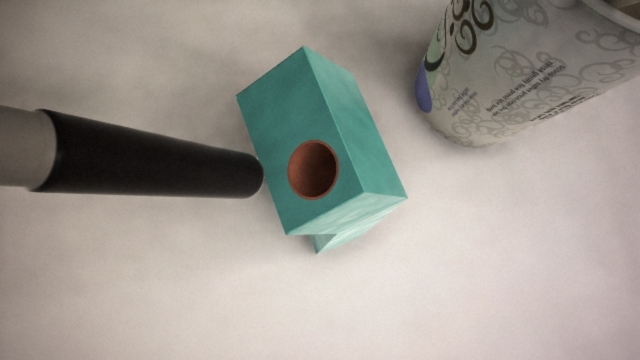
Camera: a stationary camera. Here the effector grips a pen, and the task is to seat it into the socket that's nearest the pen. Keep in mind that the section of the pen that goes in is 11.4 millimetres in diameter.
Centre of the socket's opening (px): (312, 169)
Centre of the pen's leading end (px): (250, 177)
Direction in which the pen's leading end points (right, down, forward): [0.50, 0.07, 0.86]
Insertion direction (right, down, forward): [0.51, 0.08, 0.86]
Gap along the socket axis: 28 mm
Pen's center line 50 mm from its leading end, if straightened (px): (45, 149)
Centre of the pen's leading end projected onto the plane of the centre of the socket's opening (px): (312, 185)

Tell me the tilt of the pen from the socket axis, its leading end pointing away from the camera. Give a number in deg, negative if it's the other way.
0.5

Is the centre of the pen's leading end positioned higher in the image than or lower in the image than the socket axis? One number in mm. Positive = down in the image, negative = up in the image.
4

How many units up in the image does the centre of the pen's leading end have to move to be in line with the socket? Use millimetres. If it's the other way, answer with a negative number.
4

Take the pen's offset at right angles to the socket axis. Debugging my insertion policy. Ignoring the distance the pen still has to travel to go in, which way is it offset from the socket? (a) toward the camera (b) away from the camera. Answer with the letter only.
a

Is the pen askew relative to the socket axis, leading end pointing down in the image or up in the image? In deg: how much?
Up, 0.4 deg

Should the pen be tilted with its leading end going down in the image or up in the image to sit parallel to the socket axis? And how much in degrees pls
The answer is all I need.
Down, 0.4 deg
